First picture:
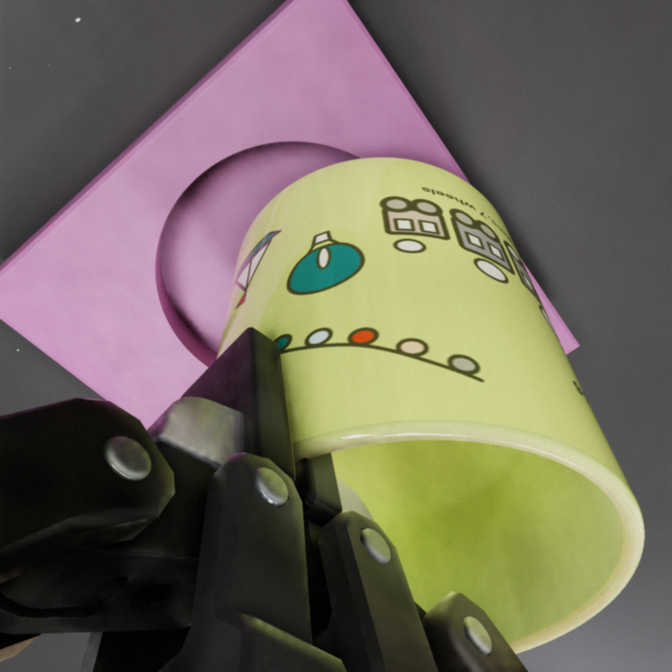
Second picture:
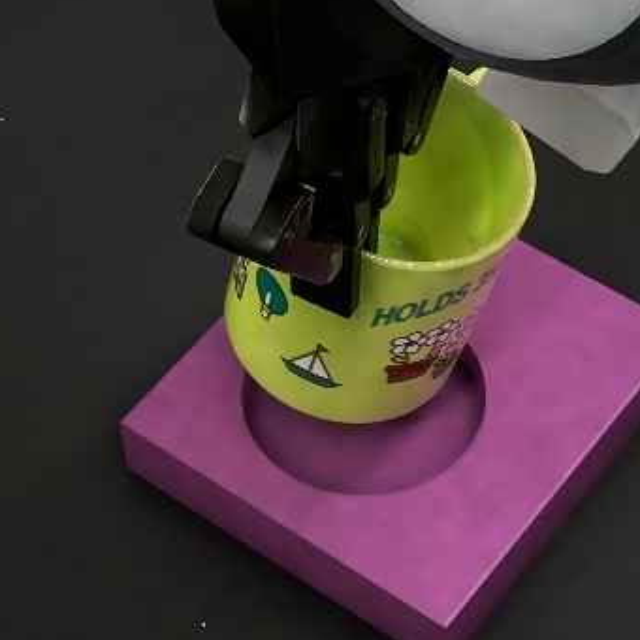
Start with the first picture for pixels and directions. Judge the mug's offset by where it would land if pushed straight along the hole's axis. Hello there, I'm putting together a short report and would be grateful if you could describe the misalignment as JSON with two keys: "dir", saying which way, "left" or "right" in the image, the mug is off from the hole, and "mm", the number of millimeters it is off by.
{"dir": "right", "mm": 23.2}

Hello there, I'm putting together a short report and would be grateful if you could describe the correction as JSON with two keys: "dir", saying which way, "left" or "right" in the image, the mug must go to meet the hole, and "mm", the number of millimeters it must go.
{"dir": "left", "mm": 23.2}

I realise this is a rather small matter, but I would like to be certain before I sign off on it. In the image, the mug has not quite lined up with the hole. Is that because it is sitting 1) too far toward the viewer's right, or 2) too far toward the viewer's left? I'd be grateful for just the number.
1

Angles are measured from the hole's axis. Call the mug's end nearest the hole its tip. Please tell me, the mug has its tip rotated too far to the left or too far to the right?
Too far to the right.

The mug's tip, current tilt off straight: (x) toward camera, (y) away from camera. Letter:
x

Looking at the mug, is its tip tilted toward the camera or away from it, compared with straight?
toward

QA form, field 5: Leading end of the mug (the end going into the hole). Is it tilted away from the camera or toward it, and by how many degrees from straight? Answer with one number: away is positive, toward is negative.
-9°
